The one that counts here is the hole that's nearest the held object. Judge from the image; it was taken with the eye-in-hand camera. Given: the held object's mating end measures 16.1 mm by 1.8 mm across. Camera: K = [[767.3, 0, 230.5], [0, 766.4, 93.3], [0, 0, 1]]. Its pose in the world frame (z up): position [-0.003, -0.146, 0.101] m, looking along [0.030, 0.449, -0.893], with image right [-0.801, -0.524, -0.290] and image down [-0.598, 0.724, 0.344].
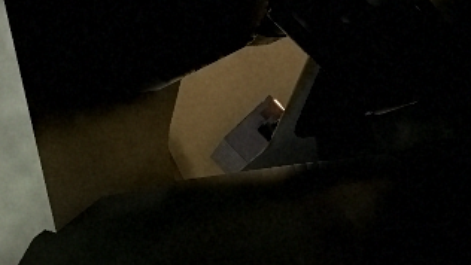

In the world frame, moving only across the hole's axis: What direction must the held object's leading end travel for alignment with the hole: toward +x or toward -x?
-x
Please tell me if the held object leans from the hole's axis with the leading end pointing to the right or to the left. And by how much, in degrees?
Can't tell exactly from this view: probably between 30° left and 5° right. I'd look again from closer, or from another side.
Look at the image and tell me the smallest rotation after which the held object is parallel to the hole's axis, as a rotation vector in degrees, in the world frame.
[1, 1, 1]
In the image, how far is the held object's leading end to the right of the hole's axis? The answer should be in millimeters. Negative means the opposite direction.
-2
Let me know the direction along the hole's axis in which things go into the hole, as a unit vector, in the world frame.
[0.00, 0.65, -0.76]
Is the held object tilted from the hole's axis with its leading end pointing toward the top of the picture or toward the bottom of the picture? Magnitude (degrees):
Can't tell exactly from this view: somewhere between 11° up and 23° down. A closer look or another angle would help.
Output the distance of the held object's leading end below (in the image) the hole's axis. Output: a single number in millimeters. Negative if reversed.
-5
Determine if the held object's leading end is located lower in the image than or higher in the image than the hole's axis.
higher
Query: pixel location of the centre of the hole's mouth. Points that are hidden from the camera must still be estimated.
[280, 144]
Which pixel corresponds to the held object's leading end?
[275, 128]
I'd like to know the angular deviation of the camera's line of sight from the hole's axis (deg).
13
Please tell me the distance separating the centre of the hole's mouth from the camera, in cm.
27.8 cm
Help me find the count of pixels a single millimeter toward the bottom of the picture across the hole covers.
2.7
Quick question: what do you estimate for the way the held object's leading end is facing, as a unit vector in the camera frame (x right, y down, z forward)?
[-0.12, 0.18, 0.98]
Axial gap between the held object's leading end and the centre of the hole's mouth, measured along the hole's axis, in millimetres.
Hard to tell from nearly end-on: roughly 0 to 8 mm. A look from the side would settle it.
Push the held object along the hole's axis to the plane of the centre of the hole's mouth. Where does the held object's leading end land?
[274, 128]
